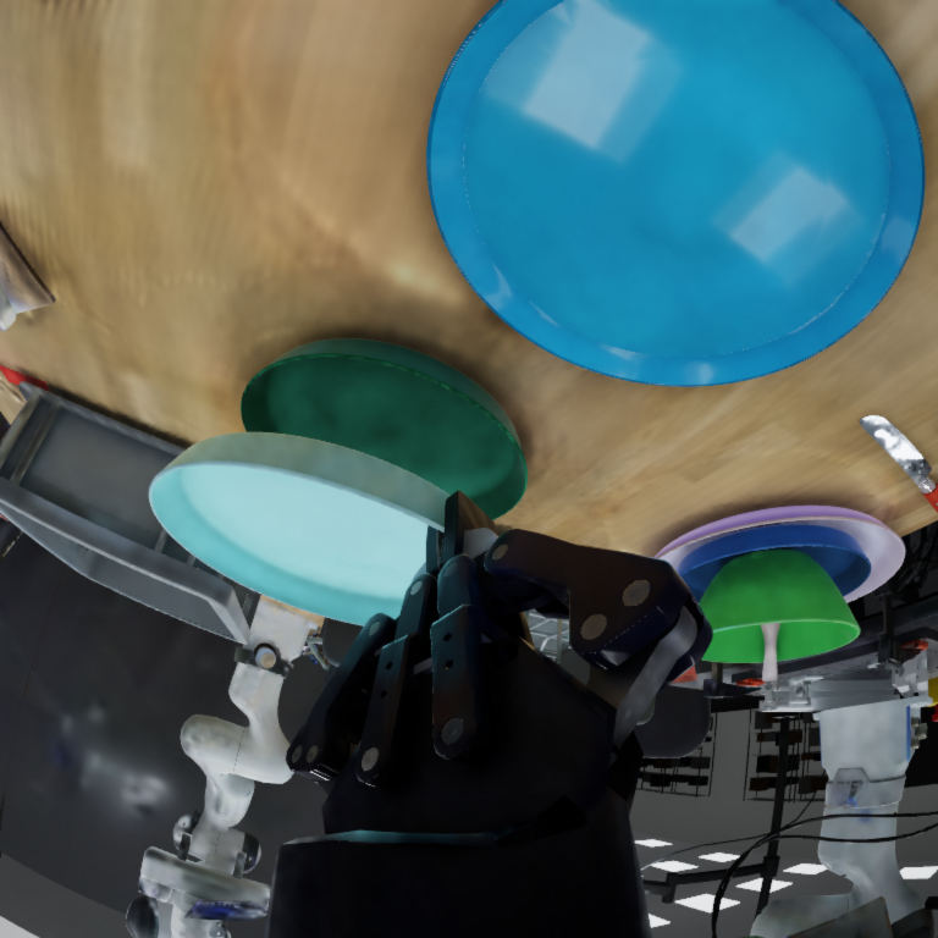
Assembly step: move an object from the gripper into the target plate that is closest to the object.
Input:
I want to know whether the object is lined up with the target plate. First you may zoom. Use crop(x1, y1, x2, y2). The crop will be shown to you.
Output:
crop(20, 150, 560, 690)
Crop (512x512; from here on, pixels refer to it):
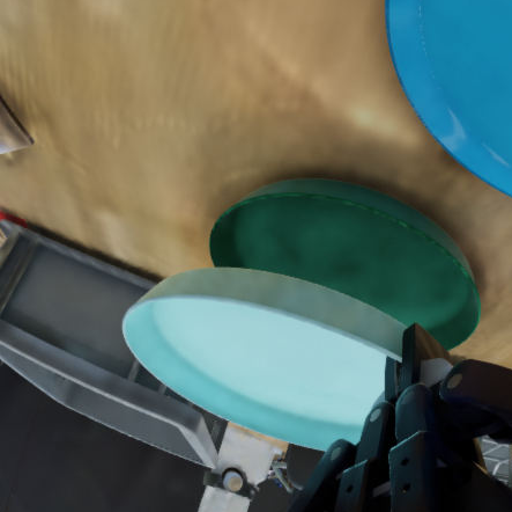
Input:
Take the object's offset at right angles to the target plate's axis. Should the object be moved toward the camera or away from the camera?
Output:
away from the camera
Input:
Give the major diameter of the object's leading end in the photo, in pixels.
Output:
313 px
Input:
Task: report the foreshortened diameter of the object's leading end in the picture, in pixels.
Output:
130 px
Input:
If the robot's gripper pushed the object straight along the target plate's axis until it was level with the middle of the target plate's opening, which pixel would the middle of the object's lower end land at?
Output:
[330, 268]
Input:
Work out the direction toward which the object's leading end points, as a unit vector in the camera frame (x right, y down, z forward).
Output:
[0.15, -0.82, 0.55]
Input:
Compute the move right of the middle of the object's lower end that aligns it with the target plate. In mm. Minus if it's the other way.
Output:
10
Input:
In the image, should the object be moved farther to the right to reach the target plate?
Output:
Yes
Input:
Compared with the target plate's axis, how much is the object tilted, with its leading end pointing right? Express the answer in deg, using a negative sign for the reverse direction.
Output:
-1
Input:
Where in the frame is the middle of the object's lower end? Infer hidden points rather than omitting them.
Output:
[298, 364]
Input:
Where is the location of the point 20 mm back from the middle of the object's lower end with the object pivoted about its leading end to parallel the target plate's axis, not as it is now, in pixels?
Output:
[287, 398]
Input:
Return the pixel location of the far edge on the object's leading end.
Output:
[287, 407]
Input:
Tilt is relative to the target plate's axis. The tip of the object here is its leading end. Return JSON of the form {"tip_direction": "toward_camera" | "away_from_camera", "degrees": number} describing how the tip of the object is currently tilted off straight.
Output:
{"tip_direction": "away_from_camera", "degrees": 3}
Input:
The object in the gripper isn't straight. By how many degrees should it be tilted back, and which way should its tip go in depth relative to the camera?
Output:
3°, tip toward the camera
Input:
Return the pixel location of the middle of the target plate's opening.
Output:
[339, 294]
